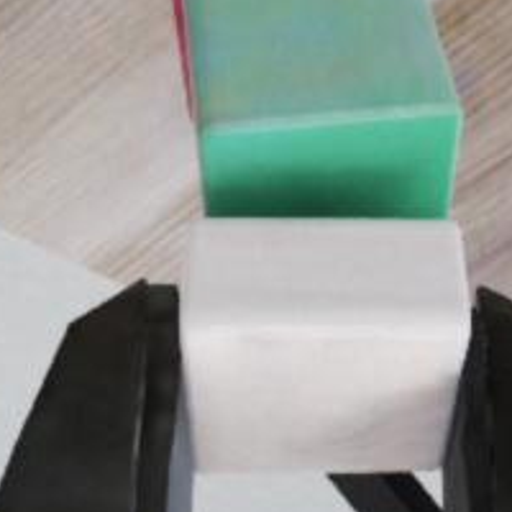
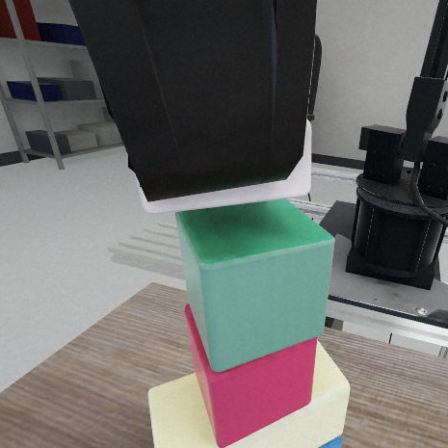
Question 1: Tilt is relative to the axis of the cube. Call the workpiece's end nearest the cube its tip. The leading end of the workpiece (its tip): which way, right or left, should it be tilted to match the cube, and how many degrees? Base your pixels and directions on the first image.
Left, 6.4°
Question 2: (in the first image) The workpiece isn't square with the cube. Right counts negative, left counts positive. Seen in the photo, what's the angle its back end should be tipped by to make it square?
-6.4°
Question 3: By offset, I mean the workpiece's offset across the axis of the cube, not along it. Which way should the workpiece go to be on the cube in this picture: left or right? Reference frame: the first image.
right
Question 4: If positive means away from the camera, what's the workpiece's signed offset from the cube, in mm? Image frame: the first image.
+6.0 mm
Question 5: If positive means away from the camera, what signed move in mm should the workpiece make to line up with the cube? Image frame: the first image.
-6.0 mm
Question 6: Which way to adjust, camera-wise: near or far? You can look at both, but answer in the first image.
Near.
